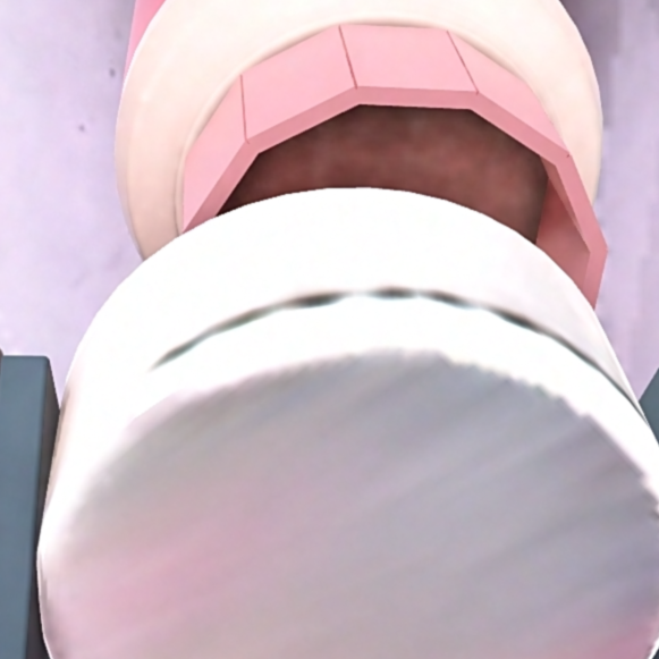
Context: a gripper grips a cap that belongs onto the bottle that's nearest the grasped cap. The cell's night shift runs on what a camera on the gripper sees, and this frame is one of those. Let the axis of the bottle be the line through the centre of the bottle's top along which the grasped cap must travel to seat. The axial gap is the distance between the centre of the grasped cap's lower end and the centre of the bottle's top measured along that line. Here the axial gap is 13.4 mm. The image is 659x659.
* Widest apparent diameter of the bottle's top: 431 px
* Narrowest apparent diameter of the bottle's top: 373 px
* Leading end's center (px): (338, 432)
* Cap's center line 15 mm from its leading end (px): (358, 568)
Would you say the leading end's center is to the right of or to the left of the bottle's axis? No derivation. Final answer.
Left
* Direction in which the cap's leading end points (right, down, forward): [-0.05, -0.57, 0.82]
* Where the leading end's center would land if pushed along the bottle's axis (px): (324, 341)
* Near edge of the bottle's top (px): (355, 89)
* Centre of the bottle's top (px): (392, 292)
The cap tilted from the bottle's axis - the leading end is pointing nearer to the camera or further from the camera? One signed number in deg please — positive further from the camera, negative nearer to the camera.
-1
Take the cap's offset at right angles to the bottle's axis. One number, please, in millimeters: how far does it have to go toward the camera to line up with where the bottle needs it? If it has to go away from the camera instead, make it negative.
+3.2 mm
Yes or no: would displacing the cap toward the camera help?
Yes
